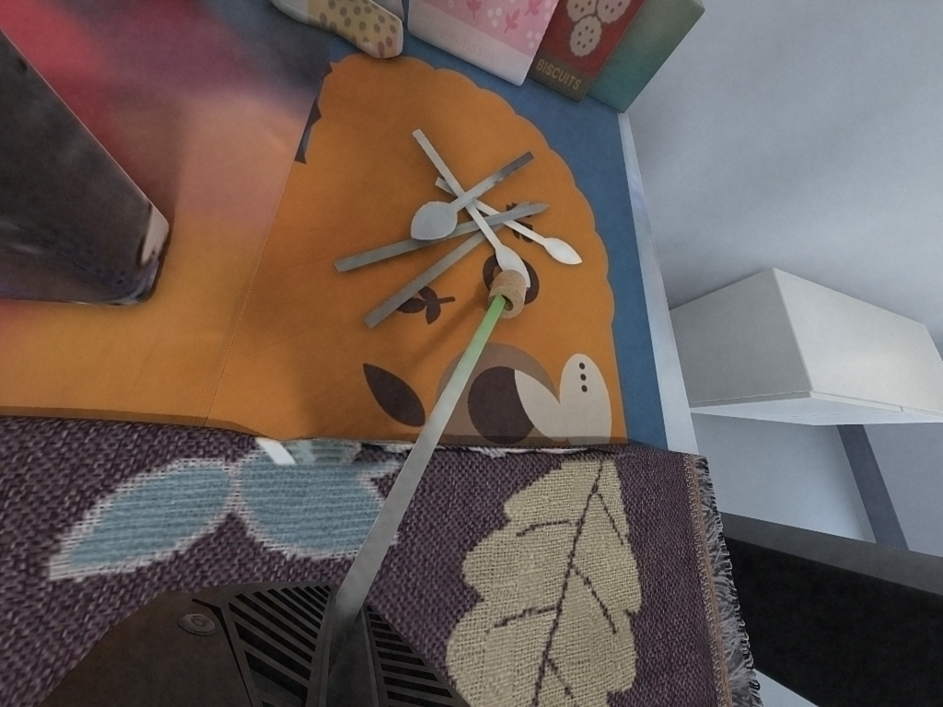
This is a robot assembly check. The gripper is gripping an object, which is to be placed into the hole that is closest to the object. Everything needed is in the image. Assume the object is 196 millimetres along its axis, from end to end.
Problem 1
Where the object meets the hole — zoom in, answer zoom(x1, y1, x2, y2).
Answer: zoom(440, 230, 540, 330)
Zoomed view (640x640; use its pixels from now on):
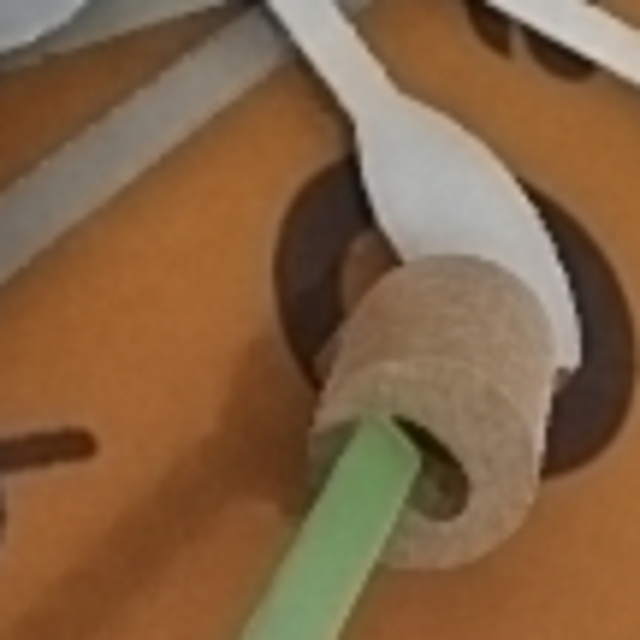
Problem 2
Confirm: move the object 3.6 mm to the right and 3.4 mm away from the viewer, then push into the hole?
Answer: No. Swing the object's back end 5.3° to the right and 6.4° toward the viewer, pivoting on its leading end. Then make that move, and slide it straight in.
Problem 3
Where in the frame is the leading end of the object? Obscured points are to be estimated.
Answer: (393, 438)
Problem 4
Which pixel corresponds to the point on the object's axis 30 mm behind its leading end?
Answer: (316, 592)
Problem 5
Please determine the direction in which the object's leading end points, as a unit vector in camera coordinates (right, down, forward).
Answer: [0.33, -0.64, 0.70]
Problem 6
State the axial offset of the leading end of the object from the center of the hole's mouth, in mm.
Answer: 1.4 mm
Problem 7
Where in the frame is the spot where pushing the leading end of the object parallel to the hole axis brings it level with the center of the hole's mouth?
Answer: (395, 433)
